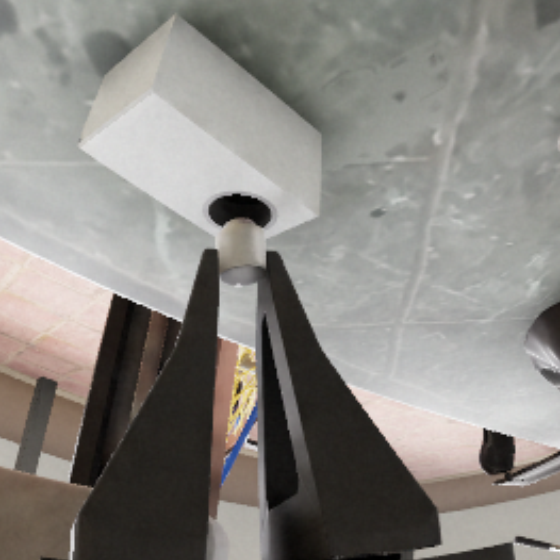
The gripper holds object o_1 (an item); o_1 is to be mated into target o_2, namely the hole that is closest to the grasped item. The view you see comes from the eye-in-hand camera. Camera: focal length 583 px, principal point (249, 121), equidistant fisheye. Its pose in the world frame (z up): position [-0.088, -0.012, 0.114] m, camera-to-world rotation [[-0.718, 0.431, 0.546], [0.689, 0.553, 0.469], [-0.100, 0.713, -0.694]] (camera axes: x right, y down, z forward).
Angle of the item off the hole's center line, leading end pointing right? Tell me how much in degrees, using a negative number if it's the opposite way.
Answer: -11.3
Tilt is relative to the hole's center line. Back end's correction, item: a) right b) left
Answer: b
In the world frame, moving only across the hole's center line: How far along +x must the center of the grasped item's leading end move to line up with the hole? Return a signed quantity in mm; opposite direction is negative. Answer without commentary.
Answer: 0.5
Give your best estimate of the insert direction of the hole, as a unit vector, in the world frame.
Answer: [0.00, 0.00, -1.00]
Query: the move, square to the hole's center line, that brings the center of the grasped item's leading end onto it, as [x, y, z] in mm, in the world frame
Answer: [0.5, 0.1, 0.0]
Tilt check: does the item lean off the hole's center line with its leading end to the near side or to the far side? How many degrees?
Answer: 0.9° to the near side
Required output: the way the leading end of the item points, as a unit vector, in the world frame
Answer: [0.12, -0.16, -0.98]
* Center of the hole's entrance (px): (239, 213)
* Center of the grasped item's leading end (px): (239, 225)
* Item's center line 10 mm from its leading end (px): (242, 260)
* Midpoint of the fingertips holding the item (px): (238, 260)
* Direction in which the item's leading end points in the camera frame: [-0.10, -0.74, 0.67]
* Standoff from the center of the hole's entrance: 3.9 mm
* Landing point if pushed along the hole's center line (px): (240, 213)
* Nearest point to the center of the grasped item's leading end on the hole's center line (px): (238, 226)
